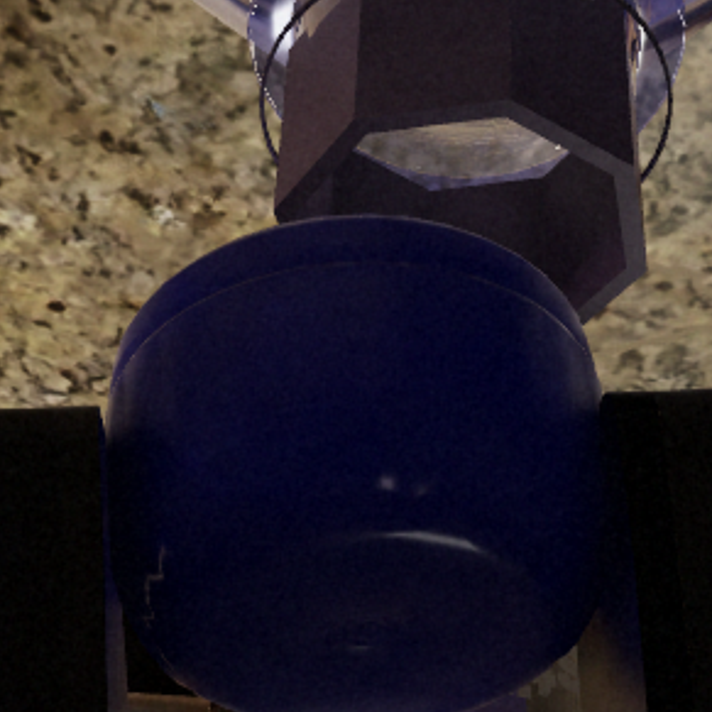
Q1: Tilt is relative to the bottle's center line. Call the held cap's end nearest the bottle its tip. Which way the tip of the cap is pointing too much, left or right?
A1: It points too much to the left.
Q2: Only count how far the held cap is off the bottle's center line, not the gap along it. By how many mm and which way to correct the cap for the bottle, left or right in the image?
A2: 7 mm right
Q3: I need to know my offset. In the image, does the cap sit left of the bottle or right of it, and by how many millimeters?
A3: Left of it, 7 mm
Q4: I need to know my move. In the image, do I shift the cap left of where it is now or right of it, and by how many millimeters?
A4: Right of it, 7 mm
